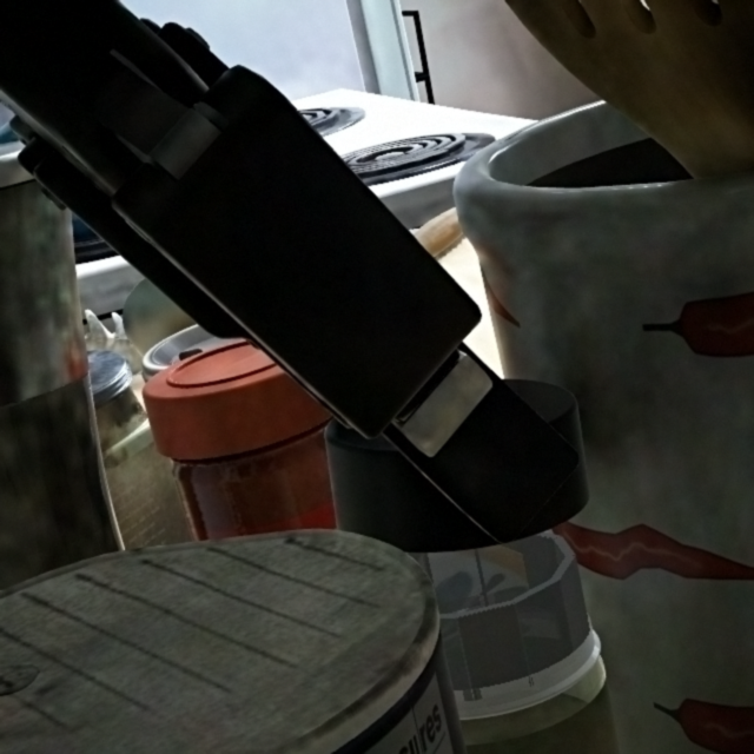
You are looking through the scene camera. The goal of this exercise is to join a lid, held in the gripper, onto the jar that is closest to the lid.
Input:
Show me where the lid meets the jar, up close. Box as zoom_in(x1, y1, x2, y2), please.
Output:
zoom_in(280, 334, 700, 754)
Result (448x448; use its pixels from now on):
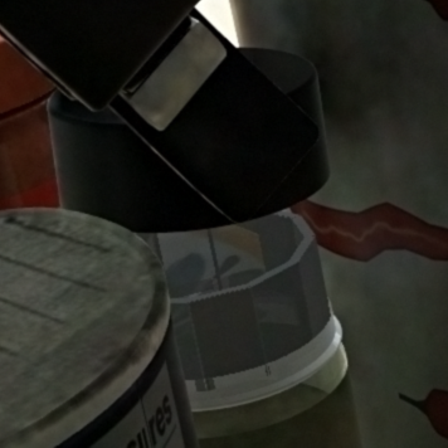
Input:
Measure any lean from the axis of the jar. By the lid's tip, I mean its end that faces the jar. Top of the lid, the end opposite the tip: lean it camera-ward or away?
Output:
Camera-ward
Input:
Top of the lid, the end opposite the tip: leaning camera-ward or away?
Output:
Away
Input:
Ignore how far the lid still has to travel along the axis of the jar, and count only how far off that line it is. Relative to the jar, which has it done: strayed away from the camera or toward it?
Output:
away
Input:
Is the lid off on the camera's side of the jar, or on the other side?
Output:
the other side
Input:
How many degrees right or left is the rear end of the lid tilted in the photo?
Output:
3.8° right.
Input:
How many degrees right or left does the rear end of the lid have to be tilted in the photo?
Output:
3.8° left.
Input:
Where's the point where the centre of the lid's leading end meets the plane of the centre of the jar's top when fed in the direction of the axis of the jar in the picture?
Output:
(207, 245)
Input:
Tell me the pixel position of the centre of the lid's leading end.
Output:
(194, 185)
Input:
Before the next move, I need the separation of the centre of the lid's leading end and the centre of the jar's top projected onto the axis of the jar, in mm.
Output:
12 mm
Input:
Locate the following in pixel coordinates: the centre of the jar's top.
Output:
(197, 250)
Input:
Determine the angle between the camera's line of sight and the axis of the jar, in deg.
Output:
67.3°
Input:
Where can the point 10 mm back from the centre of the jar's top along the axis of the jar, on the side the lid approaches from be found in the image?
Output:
(186, 201)
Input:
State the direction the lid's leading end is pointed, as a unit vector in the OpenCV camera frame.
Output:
[0.15, 0.96, 0.24]
